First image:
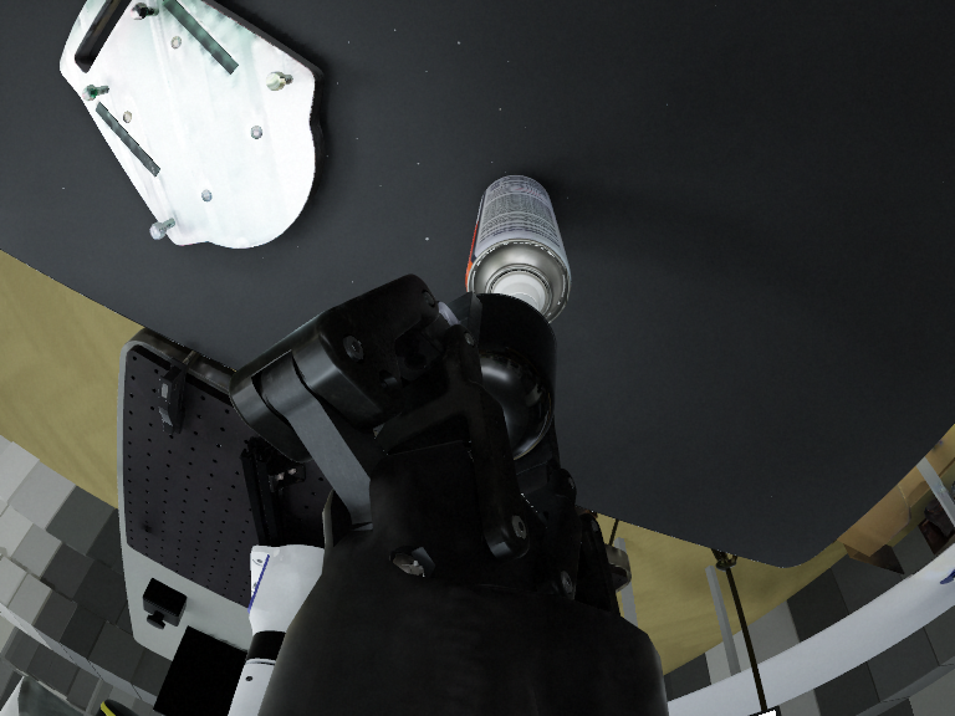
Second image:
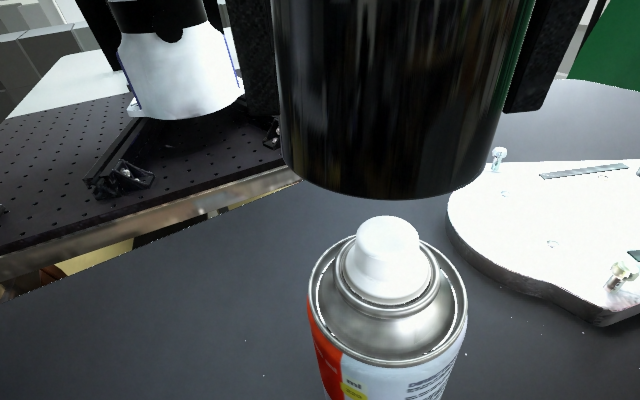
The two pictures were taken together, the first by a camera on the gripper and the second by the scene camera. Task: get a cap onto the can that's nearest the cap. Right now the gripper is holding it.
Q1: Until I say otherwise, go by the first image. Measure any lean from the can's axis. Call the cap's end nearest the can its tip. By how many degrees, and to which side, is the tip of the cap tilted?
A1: 5° to the right
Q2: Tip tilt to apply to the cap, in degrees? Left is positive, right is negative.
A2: +5°
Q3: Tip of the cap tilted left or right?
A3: Right
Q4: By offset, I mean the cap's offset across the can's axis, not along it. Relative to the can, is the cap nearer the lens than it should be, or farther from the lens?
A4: Farther
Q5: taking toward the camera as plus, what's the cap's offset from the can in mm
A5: -8.0 mm
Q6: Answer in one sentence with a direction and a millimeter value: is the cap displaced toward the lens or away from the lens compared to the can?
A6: It is displaced 8.0 mm away from the lens.
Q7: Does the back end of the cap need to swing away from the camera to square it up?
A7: Yes
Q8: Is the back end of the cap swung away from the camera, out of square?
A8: No
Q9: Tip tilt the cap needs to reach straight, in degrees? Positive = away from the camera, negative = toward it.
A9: -2°
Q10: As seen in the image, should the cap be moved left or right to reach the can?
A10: Right
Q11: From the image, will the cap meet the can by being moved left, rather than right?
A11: No
